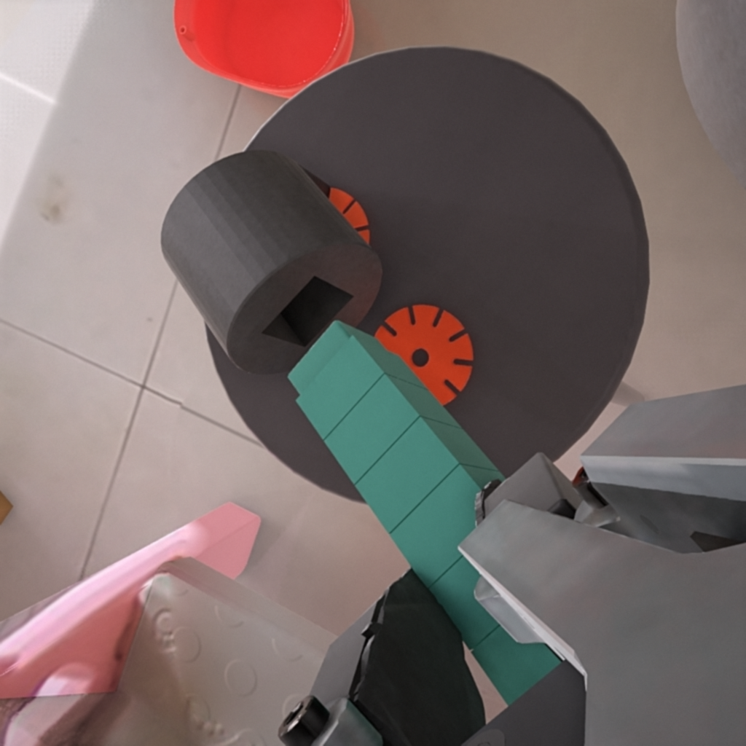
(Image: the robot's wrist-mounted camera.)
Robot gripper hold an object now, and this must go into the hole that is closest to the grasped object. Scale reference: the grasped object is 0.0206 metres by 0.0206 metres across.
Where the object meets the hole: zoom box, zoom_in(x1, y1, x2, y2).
zoom_in(50, 170, 490, 610)
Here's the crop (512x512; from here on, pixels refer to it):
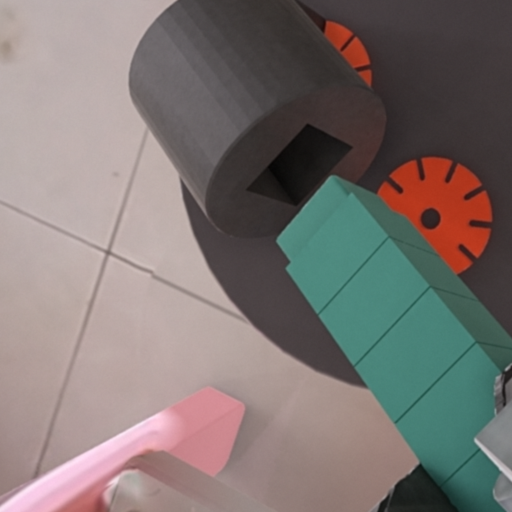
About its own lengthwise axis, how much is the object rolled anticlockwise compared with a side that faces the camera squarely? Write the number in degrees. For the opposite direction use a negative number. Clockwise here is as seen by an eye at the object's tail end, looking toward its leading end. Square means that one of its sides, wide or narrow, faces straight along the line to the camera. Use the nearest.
19
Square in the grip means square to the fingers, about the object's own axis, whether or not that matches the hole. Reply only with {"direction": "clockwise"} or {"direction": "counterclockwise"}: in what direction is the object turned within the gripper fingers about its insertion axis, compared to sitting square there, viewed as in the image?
{"direction": "counterclockwise"}
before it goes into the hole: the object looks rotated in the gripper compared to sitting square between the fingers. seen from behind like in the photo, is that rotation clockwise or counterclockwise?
counterclockwise
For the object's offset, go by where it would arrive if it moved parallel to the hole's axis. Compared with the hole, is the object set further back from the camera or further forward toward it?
Further forward
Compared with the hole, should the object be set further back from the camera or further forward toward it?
Further back
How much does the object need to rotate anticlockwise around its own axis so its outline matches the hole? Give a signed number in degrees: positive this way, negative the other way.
-2
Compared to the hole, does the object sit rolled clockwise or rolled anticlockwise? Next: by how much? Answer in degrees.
2° anticlockwise
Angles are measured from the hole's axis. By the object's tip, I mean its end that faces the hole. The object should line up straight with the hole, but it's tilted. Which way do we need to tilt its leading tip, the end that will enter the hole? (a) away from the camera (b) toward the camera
b
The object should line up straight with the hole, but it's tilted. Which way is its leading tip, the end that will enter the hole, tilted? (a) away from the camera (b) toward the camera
a
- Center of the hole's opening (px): (301, 167)
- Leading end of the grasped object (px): (329, 217)
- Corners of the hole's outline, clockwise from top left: (307, 123), (353, 147), (296, 206), (245, 190)
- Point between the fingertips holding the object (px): (489, 416)
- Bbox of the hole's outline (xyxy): [245, 123, 353, 206]
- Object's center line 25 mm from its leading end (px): (394, 301)
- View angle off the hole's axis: 58°
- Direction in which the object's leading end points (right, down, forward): [-0.54, -0.66, 0.52]
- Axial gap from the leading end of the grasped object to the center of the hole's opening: 21.0 mm
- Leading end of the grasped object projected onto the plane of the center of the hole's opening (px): (278, 150)
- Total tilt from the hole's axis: 7°
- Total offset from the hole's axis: 11.6 mm
